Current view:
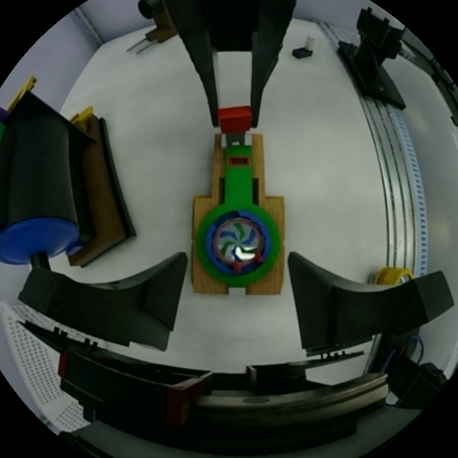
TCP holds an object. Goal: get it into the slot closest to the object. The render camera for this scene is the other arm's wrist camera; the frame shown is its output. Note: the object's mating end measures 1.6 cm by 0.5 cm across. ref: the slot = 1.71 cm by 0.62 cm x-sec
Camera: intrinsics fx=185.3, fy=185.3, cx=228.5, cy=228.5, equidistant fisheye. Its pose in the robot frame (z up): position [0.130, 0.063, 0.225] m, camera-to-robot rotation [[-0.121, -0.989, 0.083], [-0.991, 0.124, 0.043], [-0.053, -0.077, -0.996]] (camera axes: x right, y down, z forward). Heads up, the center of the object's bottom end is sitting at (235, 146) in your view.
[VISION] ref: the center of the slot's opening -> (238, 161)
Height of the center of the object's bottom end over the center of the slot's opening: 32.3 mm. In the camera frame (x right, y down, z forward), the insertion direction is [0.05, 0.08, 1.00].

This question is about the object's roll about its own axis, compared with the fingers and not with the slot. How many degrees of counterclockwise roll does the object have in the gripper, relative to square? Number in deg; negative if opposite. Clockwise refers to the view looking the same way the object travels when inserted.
10
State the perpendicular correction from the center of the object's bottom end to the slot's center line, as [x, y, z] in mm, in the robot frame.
[-0.4, -2.8, 0.0]
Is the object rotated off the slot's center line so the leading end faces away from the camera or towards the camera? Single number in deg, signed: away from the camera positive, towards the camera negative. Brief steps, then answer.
Leading end at (235, 146)
50 mm back along its center line: (234, 113)
If it were straight, that would be at (233, 110)
The difference has a component of 2.4 px towards the camera
At about 1.08 px/mm, that's 2.4 / 1.08 = 2.2 mm
Its rear end leans asin(2.2 / 50) = 3° that way, so its leading end points away from the camera
Answer: 3
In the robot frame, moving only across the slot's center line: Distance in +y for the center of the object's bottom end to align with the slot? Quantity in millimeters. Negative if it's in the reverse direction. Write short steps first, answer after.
Move right ≈ 2.8 mm, along [-0.11, -0.99, 0.00]
Move away from the camera ≈ -0.1 mm, along [0.99, -0.11, 0.00]
y: 2.8 × -0.99 + -0.1 × -0.11 = -2.8 mm
Answer: -2.8
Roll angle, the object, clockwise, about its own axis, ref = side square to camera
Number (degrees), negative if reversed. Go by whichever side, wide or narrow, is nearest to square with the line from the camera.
-7
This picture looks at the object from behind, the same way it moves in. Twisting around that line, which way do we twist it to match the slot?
Clockwise.
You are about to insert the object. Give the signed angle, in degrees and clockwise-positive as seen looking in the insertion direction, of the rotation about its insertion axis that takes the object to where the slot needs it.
+9°
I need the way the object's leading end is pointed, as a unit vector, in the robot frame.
[0.05, 0.00, -1.00]
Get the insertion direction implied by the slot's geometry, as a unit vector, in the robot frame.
[0.00, 0.00, -1.00]
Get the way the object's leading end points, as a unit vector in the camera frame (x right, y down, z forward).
[0.05, 0.03, 1.00]
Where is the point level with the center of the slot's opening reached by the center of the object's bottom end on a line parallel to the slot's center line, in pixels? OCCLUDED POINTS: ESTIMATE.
(236, 161)
